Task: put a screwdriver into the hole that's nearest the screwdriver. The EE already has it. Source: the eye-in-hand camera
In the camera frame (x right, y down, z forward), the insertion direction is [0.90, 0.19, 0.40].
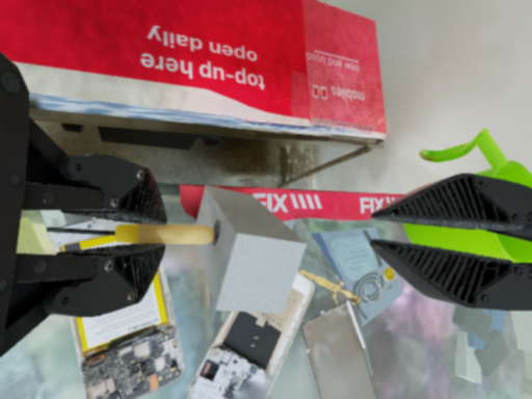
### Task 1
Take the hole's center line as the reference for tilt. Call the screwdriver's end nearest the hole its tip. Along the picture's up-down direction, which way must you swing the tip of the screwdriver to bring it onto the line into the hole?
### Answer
Downward

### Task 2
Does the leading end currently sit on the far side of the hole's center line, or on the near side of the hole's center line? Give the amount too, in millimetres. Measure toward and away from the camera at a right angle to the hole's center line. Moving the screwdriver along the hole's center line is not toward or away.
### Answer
Unclear from this view: somewhere between 6 mm to the near side and 7 mm to the far side. I'd look again from closer, or from another side.

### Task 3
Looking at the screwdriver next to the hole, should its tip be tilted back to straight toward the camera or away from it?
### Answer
Its tip should be tilted back toward the camera.
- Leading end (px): (212, 235)
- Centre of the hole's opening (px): (216, 232)
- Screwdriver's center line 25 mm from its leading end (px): (176, 234)
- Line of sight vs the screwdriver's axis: 72 deg
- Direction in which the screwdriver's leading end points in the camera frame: [0.88, 0.07, 0.47]
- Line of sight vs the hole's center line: 75 deg
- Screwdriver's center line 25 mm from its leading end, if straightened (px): (176, 229)
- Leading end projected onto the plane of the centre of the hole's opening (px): (216, 235)
